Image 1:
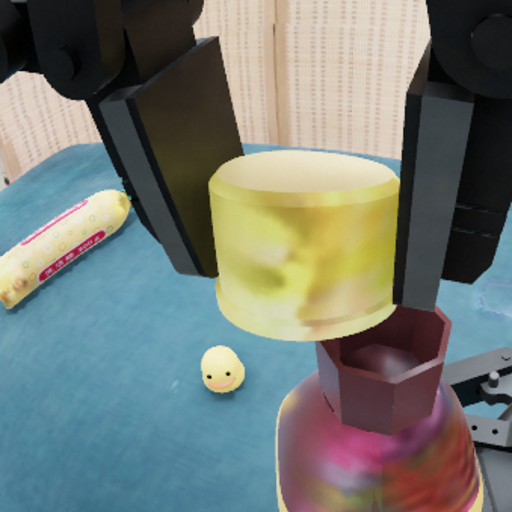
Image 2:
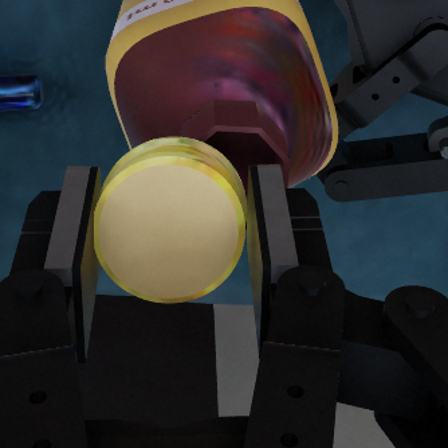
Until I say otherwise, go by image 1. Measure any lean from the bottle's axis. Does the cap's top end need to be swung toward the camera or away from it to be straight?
The top end needs to be swung toward the camera.
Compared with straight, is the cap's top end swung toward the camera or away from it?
The top end is swung away from the camera.
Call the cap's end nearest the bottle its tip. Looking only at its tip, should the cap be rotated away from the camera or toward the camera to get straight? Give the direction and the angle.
Away from the camera, 12°
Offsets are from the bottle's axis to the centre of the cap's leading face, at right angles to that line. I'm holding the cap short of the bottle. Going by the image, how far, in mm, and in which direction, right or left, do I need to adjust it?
14 mm, right
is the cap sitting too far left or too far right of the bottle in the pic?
too far left
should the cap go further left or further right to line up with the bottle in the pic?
further right
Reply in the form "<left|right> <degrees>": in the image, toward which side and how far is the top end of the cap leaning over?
right 3
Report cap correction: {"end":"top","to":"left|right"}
{"end":"top","to":"left"}
